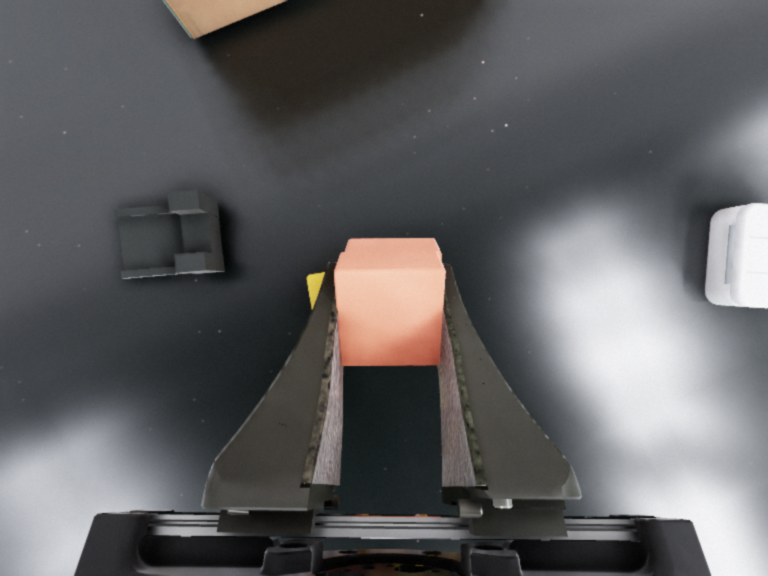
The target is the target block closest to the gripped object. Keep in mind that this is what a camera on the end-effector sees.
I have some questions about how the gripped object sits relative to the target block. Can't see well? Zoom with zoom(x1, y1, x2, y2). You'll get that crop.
zoom(260, 130, 550, 420)
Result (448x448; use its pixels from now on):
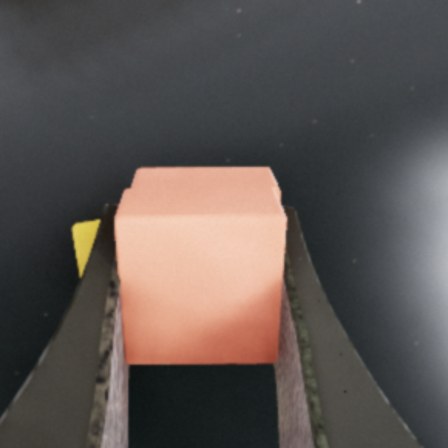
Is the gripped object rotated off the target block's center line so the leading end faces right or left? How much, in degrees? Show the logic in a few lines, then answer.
Leading end at (203, 232)
30 mm back along its center line: (206, 288)
If it were straight, that would be at (217, 232)
The difference has a component of 9.6 px left
At about 4.84 px/mm, that's 9.6 / 4.84 = 2.0 mm
Its back end leans asin(2.0 / 30) = 4° that way, so its leading end points right
Answer: right, 4°
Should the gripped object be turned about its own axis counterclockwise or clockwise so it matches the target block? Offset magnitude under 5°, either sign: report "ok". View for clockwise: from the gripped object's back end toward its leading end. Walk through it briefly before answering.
Across its leading end, its midline runs from (139, 232) to (267, 231)
Matched to the target block, that would run from (140, 240) to (267, 223)
So it's rolled about 8° clockwise
Answer: counterclockwise
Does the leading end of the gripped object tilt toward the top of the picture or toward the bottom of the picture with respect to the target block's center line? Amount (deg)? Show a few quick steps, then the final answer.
Leading end at (203, 232)
30 mm back along its center line: (206, 288)
If it were straight, that would be at (217, 232)
The difference has a component of 56.9 px toward the bottom of the picture
At about 4.86 px/mm, that's 56.9 / 4.86 = 11.7 mm
Its back end leans asin(11.7 / 30) = 23° that way, so its leading end points toward the top of the picture
Answer: up, 23°
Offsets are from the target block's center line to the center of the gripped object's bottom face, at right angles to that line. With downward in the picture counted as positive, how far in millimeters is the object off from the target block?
-11.9 mm
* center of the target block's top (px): (146, 275)
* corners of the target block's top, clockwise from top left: (69, 223), (200, 202), (220, 326), (91, 349)
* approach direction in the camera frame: [-0.07, -0.03, 1.00]
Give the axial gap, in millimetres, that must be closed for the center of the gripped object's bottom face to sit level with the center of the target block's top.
Unclear when looking along the axis: about 0 to 15 mm. A side view would settle it.
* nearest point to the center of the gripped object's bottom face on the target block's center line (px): (145, 278)
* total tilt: 23°
